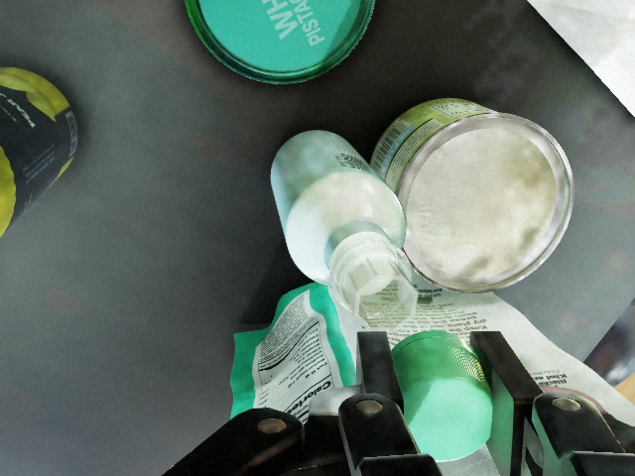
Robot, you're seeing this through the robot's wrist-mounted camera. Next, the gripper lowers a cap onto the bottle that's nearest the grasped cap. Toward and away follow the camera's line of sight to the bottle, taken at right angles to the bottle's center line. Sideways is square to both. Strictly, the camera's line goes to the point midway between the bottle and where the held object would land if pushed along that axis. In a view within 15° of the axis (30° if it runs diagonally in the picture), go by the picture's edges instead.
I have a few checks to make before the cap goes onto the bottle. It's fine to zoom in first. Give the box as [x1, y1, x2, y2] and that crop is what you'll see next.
[270, 226, 520, 476]
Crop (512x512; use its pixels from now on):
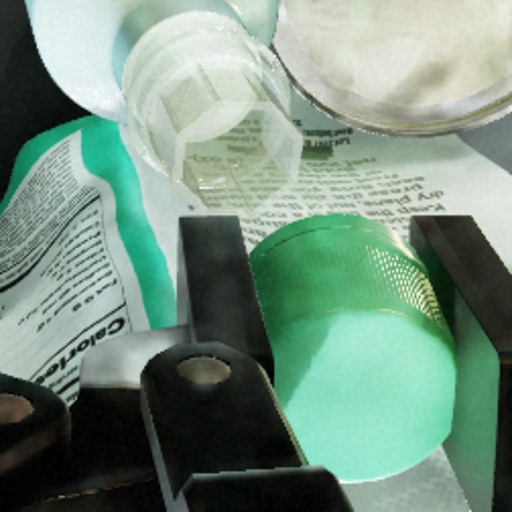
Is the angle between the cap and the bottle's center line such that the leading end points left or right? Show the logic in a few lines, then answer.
Leading end at (329, 299)
10 mm back along its center line: (342, 346)
If it were straight, that would be at (355, 344)
The difference has a component of 12.2 px left
At about 8.55 px/mm, that's 12.2 / 8.55 = 1.4 mm
Its rear end leans asin(1.4 / 10) = 8° that way, so its leading end points right
Final answer: right
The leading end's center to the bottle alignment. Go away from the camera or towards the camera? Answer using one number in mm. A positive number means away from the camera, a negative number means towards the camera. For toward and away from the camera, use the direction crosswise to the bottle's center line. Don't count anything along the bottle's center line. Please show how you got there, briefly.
Leading end at (329, 299), bottle at (237, 160)
Gap along the axis ≈ 32.8 mm
Pushed straight on, it lands at (263, 181)
Its miss has a component of 30.9 px away from the camera
Scale that way ≈ 6.01 px/mm
Offset = 30.9 / 6.01 = 5.1 mm
Final answer: -5.1
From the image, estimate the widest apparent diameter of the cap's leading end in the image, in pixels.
199 px
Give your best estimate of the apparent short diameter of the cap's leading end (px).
167 px
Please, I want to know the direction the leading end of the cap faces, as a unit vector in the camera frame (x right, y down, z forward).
[0.01, -0.37, 0.93]
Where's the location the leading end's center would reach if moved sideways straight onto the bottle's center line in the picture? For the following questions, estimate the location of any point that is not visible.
(299, 275)
